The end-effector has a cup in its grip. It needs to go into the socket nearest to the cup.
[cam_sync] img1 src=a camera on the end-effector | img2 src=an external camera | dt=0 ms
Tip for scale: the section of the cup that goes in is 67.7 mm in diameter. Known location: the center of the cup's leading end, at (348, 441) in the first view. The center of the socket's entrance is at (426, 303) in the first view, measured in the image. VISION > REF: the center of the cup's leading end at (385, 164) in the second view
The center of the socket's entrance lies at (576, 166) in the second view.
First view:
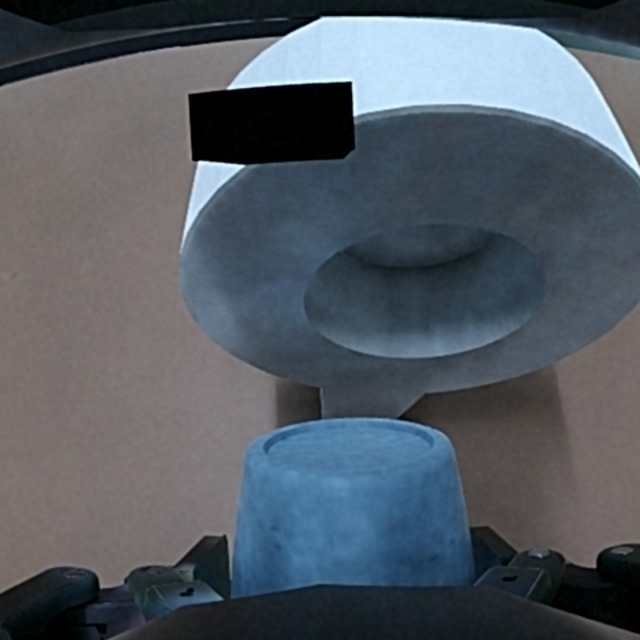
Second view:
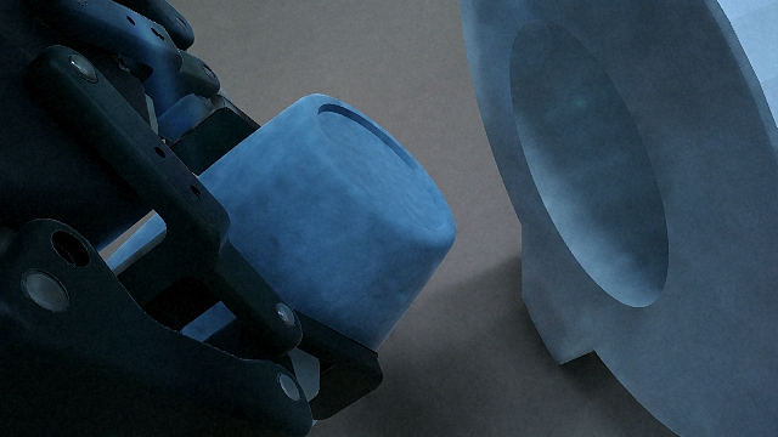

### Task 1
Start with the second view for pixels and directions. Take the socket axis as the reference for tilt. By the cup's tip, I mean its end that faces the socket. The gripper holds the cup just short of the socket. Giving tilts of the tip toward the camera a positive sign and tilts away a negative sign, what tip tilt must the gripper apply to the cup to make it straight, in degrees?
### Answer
-26°
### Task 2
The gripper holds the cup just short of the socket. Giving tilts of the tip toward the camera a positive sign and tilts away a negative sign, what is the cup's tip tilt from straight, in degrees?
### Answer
+26°
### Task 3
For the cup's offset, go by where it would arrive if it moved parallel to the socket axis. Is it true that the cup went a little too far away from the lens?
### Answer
Yes
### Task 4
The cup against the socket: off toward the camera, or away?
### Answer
away
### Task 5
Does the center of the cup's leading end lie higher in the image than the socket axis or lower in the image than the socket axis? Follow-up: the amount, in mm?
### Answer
higher, 17.7 mm
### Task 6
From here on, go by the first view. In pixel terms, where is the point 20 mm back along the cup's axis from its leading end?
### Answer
(351, 512)
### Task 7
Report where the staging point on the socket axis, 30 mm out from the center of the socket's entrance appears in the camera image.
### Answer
(436, 400)
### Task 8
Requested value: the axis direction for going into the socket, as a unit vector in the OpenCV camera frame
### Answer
[-0.01, -0.91, 0.41]
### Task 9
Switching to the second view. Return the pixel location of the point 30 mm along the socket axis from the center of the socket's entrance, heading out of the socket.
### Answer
(459, 213)
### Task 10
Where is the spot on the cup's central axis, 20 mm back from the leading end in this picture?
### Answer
(335, 216)
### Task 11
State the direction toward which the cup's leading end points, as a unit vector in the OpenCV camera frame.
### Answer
[0.67, -0.66, -0.35]
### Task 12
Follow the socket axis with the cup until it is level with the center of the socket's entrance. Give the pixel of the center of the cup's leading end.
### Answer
(530, 108)
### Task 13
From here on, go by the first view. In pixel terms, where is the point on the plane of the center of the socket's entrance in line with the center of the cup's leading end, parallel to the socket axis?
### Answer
(345, 305)
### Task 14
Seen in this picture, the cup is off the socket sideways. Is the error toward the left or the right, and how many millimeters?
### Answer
Toward the left, 23.5 mm
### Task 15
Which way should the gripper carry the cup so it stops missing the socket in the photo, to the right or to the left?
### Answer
It should carry it to the right.
